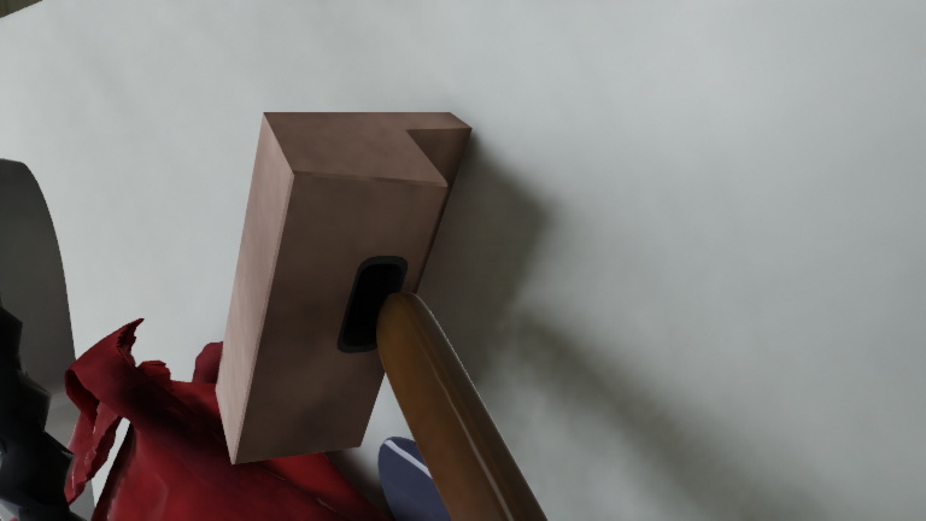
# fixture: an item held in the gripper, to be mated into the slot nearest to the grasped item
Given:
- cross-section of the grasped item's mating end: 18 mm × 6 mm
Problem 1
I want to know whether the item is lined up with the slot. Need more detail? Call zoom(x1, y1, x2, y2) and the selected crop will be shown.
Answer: zoom(200, 141, 580, 521)
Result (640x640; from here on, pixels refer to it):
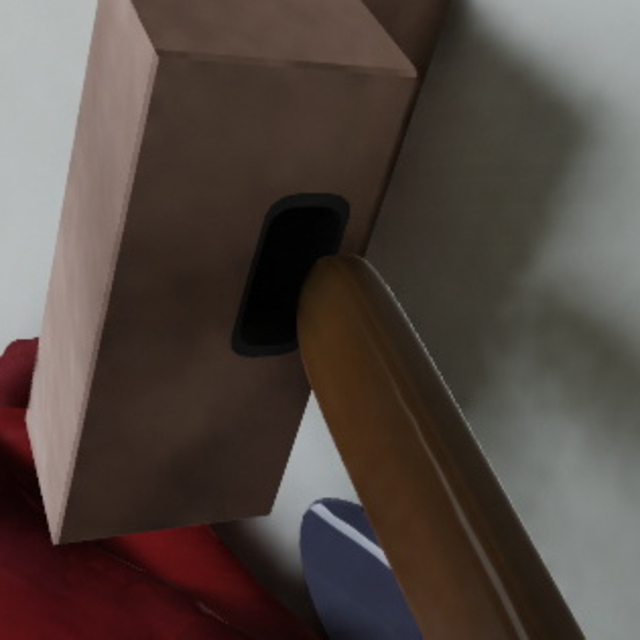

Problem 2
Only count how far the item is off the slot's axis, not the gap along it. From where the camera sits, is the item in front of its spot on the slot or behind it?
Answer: behind

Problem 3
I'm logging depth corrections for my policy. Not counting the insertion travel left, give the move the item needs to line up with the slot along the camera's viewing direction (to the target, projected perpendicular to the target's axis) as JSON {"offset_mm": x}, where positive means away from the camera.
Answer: {"offset_mm": -1.3}

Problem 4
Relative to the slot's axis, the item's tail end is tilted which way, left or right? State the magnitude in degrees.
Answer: left, 2°

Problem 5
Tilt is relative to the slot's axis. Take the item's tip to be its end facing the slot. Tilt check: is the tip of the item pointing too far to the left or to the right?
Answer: right

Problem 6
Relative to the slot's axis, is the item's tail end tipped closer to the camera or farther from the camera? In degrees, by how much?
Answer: farther, 3°

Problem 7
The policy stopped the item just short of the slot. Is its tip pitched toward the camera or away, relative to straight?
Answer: Its tip is pitched toward the camera.

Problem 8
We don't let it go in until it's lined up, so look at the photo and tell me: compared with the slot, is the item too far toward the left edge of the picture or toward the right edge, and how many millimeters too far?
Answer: Toward the right edge, 3.3 mm

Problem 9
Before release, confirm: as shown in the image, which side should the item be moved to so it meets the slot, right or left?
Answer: Left

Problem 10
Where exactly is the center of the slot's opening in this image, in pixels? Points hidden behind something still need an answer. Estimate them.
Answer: (289, 278)

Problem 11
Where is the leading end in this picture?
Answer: (320, 277)

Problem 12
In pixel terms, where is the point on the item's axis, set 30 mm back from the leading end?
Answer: (415, 475)

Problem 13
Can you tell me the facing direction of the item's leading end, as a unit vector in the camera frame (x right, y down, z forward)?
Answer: [-0.40, -0.63, 0.67]

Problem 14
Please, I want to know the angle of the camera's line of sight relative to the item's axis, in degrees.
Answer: 49°

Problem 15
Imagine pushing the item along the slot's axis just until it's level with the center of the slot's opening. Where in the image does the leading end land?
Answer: (317, 272)

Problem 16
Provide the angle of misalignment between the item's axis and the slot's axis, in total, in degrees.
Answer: 4°
